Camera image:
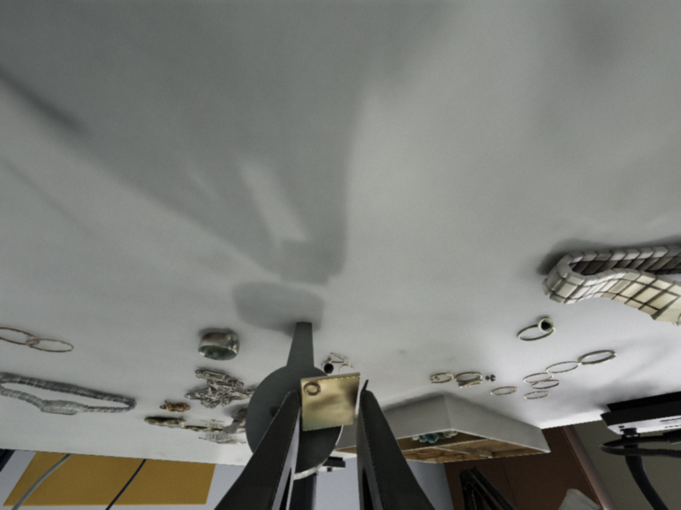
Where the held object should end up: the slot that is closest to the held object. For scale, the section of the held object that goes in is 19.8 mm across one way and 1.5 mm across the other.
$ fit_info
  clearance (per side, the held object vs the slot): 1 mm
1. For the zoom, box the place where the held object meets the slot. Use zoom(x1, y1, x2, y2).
zoom(260, 310, 450, 500)
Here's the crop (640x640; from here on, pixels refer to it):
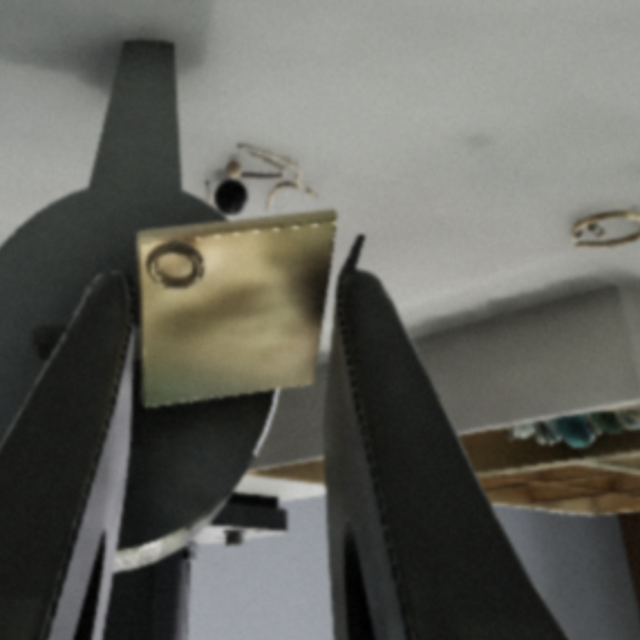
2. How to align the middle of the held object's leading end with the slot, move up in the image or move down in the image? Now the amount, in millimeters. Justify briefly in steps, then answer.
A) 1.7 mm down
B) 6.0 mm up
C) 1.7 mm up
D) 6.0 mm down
Leading end at [229, 391], slot at [121, 343]
Gap along the axis ≈ 7.3 mm
Pushed straight in, it lands at [224, 405]
Its miss has a component of 59.2 px down in the image
Scale that way ≈ 9.86 px/mm
Offset = 59.2 / 9.86 = 6.0 mm
Answer: B
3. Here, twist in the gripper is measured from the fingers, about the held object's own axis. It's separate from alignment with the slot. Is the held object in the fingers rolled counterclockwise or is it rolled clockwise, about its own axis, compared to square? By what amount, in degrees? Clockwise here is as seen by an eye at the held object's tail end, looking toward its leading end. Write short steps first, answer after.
Across its leading end, its midline runs from [144, 405] to [312, 378]
Square in the fingers, that would run from [145, 389] to [313, 394]
So it's rolled about 10° counterclockwise
Answer: 10° counterclockwise
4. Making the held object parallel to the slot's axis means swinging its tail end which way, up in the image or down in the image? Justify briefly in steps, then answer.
Leading end at [229, 391]
20 mm back along its center line: [226, 286]
If it were straight, that would be at [247, 345]
The difference has a component of 60.3 px up in the image
At about 11.58 px/mm, that's 60.3 / 11.58 = 5.2 mm
Its tail end leans asin(5.2 / 20) = 15° that way, so its leading end points down in the image
Answer: Down
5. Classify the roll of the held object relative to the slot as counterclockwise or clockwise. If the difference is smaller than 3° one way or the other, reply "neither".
Counterclockwise
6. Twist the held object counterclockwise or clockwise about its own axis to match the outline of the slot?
Clockwise
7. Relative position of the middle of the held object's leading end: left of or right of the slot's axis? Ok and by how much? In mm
12.6 mm right
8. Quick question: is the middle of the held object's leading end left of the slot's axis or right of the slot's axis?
Right
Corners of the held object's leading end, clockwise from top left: [144, 398], [311, 372], [313, 385], [144, 412]
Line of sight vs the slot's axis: 13°
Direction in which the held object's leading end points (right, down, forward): [-0.01, 0.86, 0.52]
